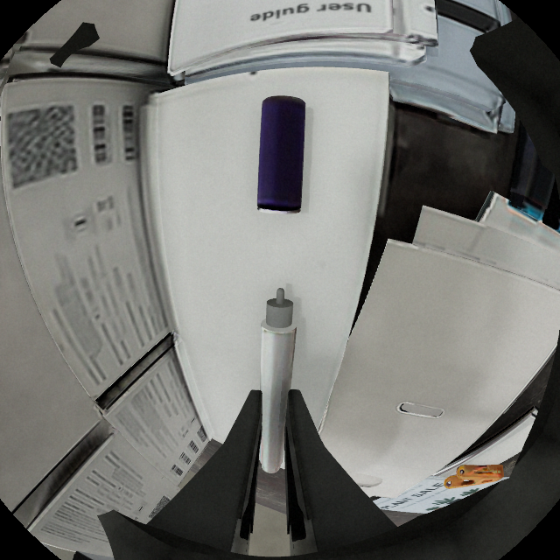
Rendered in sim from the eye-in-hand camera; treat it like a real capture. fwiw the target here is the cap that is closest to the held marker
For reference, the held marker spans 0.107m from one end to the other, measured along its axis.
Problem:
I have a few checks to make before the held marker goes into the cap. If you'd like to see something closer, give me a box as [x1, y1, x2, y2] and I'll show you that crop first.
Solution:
[180, 200, 390, 410]
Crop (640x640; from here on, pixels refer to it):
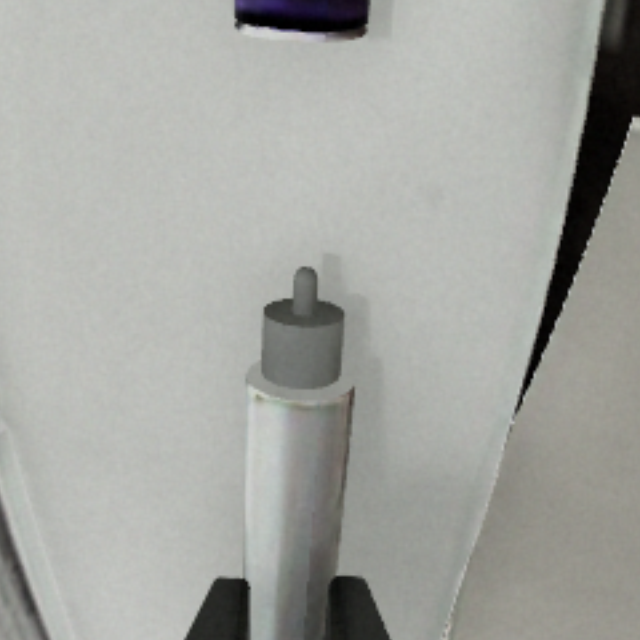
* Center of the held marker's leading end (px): [306, 266]
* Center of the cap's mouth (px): [300, 27]
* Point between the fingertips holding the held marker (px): [287, 600]
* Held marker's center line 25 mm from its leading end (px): [295, 460]
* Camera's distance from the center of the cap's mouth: 7.3 cm
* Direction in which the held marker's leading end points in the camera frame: [0.05, -0.96, -0.26]
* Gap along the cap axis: 26.5 mm
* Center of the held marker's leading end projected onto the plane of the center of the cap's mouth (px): [319, 28]
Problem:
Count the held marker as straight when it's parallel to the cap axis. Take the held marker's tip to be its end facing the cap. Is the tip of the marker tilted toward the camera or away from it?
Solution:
away
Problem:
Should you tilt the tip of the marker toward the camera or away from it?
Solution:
toward
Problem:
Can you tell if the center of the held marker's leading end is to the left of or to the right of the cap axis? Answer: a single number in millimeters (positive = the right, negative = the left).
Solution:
1.8
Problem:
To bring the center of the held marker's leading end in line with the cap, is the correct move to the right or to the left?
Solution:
Left
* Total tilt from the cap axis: 13°
